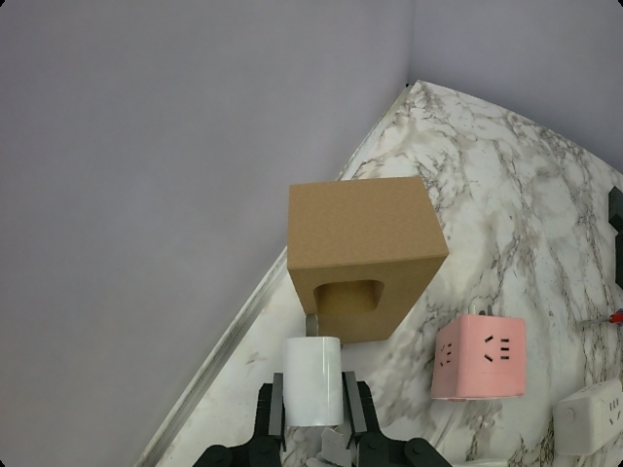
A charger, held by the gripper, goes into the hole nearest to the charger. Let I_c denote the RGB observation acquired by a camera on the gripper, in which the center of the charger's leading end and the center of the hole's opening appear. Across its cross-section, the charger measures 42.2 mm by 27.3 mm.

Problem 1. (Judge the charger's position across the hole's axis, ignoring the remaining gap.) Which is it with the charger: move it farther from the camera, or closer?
Move it closer to the camera, 22.1 mm.
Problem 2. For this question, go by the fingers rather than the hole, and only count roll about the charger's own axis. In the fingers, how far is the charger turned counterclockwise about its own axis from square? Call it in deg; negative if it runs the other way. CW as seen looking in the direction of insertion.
5
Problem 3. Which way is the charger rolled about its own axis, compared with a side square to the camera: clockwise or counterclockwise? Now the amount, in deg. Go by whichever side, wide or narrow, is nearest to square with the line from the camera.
Counterclockwise, 2 deg
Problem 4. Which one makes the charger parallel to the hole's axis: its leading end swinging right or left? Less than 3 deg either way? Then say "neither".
neither
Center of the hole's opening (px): (348, 300)
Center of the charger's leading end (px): (312, 317)
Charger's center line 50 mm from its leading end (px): (314, 407)
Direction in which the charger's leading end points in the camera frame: [-0.02, -0.82, 0.58]
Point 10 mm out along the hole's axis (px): (350, 320)
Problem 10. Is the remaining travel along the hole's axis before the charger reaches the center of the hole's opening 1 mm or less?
Yes
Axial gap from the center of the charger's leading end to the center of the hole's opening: 0.3 mm
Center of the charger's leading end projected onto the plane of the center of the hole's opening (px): (312, 316)
